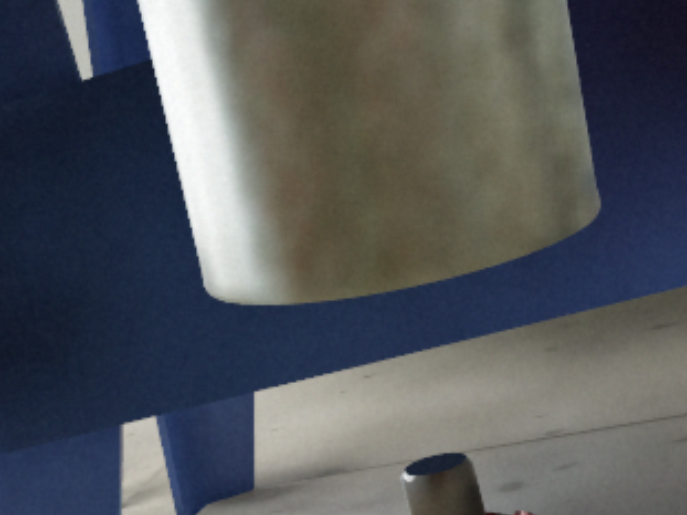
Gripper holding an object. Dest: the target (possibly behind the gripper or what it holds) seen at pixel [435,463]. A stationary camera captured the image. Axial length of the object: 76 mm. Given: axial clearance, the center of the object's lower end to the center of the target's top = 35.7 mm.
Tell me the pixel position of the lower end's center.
[397, 244]
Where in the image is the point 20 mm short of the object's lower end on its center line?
[371, 111]
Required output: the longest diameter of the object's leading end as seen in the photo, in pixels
403
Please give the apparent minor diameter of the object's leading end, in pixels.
79
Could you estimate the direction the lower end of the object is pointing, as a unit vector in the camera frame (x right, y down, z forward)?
[0.23, 0.93, 0.28]
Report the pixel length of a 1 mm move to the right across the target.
6.4
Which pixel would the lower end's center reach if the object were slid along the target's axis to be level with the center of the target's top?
[454, 467]
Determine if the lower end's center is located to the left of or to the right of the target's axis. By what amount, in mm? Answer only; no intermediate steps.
2.7 mm right
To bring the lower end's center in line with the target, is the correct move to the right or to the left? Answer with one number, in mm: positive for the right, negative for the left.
-2.7
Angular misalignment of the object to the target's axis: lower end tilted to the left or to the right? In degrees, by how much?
2.9° left
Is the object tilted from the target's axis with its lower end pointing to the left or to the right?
left
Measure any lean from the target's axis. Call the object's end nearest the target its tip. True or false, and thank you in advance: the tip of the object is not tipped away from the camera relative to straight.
False
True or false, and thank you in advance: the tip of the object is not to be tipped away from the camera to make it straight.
True
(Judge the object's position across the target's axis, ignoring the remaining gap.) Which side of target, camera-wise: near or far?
Near.
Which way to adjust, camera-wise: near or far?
Far.
